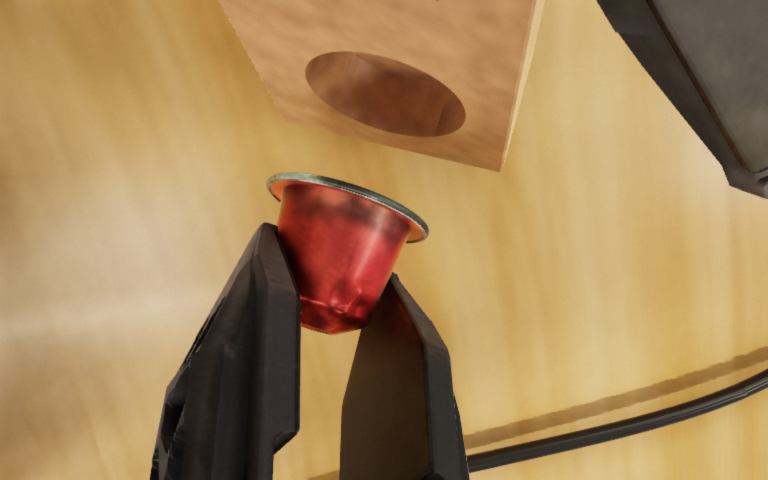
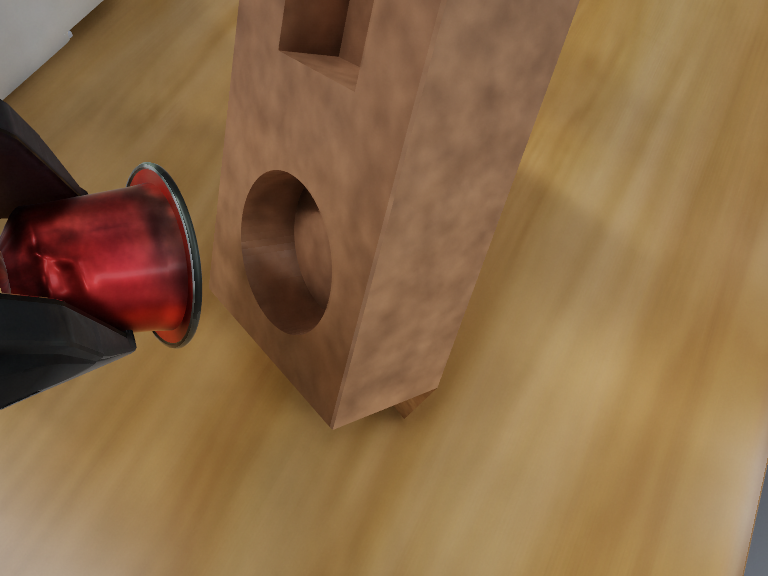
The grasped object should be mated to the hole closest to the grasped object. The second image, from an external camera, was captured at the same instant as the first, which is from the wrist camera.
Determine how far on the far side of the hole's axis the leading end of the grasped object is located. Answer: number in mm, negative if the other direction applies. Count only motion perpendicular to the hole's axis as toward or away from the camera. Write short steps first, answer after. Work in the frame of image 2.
Image 2: leading end at (163, 256), hole at (282, 254)
Image 1: leading end at (348, 206), hole at (384, 98)
Let g be the gap along the axis, d the offset away from image 2's camera, and s the offset downward in image 2
s ≈ -3.1 mm
In image 2 it looks 23.2 mm out along the axis: 0.86 g + 0.52 d + 0.01 s = 23.2
In image 1 it looks -0.4 mm across the axis (right is positive): -0.69 d + 0.72 s = -0.4
Solving: g = 28.6 mm, d = -2.7 mm
So: -2.7
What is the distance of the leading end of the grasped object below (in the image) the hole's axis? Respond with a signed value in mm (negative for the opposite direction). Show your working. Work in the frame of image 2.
Leading end at (163, 256), hole at (282, 254)
Gap along the axis ≈ 28.7 mm
Pushed straight in, it lands at (285, 240)
Its miss has a component of 13.5 px toward the top of the picture
Scale that way ≈ 4.31 px/mm
Offset = 13.5 / 4.31 = 3.1 mm
So: -3.1
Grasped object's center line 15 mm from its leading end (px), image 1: (327, 271)
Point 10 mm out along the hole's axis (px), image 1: (372, 136)
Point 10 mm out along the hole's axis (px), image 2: (243, 260)
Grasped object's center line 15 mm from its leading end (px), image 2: (82, 267)
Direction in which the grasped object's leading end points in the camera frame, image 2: [0.75, -0.17, 0.64]
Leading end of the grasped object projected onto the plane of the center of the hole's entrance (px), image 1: (385, 90)
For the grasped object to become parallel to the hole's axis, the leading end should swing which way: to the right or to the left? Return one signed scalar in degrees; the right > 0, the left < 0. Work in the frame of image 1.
0
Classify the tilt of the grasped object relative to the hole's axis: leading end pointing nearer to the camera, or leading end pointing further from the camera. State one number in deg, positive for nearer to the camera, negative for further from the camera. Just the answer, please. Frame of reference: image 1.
0
